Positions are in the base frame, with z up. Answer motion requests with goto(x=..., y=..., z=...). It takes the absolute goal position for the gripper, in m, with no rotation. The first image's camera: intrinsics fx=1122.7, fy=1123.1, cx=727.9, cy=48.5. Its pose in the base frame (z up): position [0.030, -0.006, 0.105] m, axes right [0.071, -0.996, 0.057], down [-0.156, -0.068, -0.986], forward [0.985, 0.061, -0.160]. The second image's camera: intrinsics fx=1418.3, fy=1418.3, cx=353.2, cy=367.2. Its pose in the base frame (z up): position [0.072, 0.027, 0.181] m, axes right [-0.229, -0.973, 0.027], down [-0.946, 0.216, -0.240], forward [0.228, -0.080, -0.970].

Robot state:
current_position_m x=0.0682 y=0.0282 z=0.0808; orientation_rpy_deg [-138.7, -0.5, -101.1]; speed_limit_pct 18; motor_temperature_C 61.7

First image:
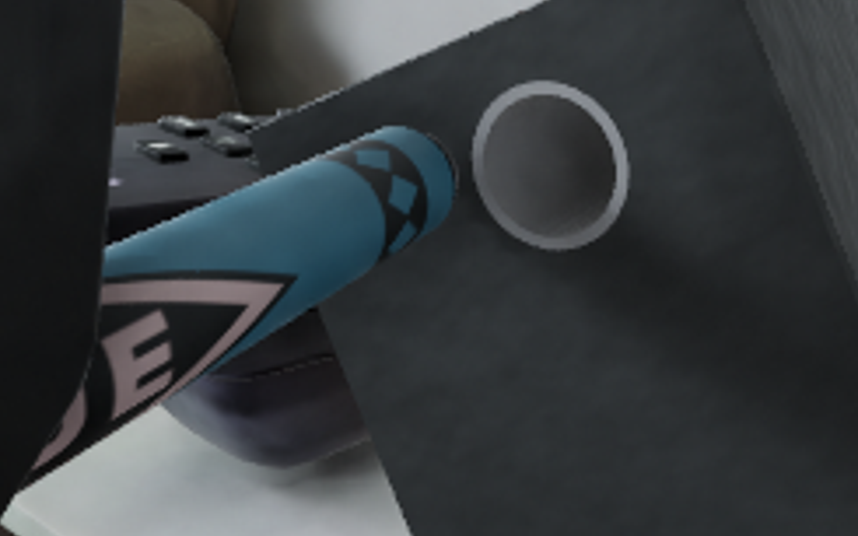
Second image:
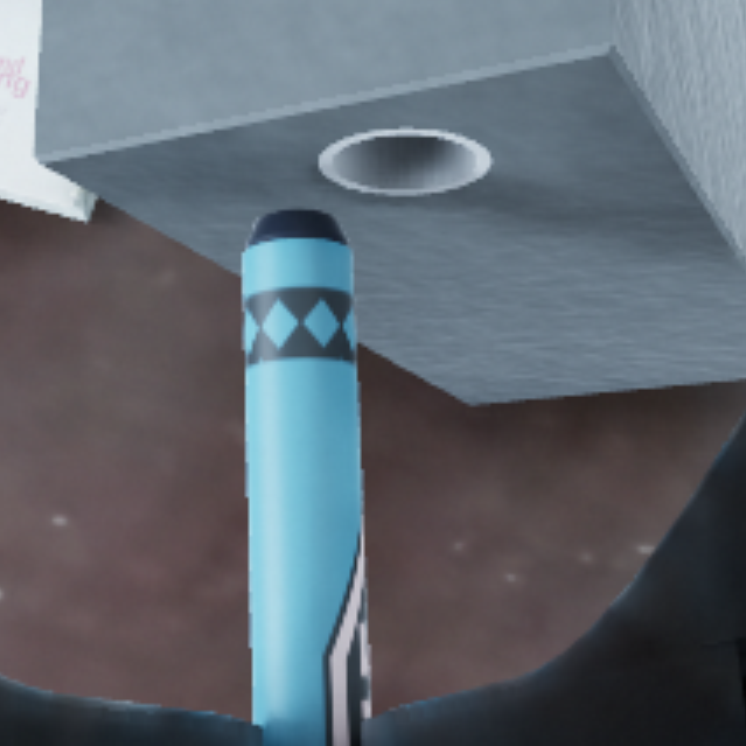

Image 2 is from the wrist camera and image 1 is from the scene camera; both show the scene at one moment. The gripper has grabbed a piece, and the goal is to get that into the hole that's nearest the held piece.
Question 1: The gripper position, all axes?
x=0.0682 y=0.0282 z=0.0808
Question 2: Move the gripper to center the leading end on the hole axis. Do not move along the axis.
goto(x=0.0664, y=0.0205, z=0.0813)
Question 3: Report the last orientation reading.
[-138.7, -0.5, -101.1]
